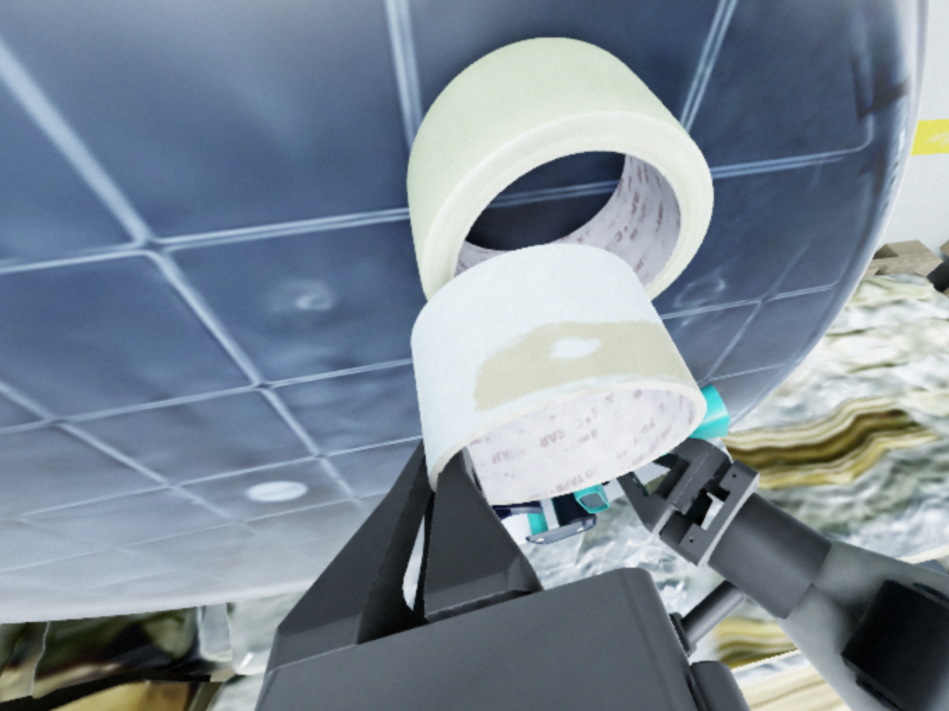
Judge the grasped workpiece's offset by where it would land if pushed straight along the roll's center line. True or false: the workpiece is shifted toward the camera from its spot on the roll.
False
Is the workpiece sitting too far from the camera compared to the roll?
Yes
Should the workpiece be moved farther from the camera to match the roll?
No
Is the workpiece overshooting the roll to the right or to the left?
left
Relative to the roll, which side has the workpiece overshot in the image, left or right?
Left
